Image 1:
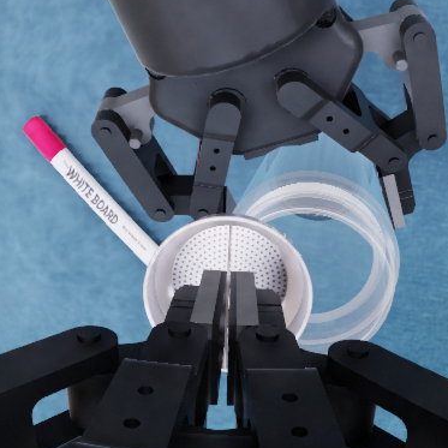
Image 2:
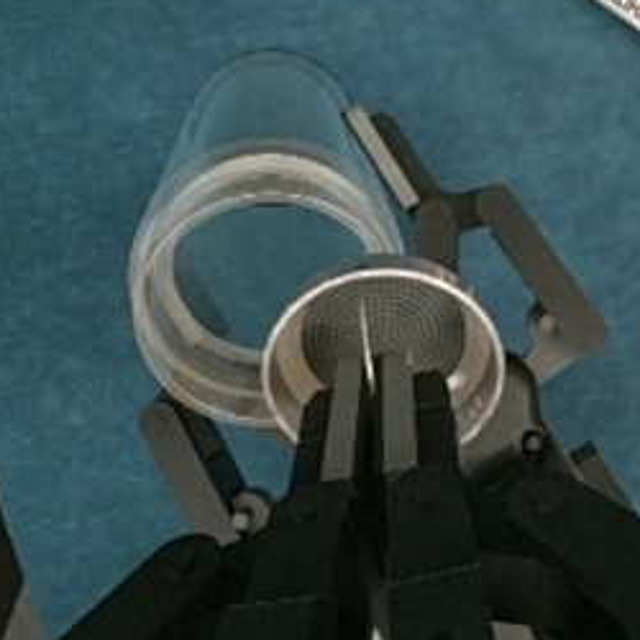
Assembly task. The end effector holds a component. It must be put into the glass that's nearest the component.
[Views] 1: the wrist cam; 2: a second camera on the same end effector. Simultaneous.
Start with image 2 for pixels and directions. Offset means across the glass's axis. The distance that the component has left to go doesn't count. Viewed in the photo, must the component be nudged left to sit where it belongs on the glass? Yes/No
Yes
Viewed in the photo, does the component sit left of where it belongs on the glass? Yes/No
No
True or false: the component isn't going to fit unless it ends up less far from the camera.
True
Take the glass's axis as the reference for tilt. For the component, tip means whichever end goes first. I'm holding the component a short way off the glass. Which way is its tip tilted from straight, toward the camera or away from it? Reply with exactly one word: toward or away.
toward
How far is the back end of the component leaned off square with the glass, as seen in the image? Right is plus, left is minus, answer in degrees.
-7.5°
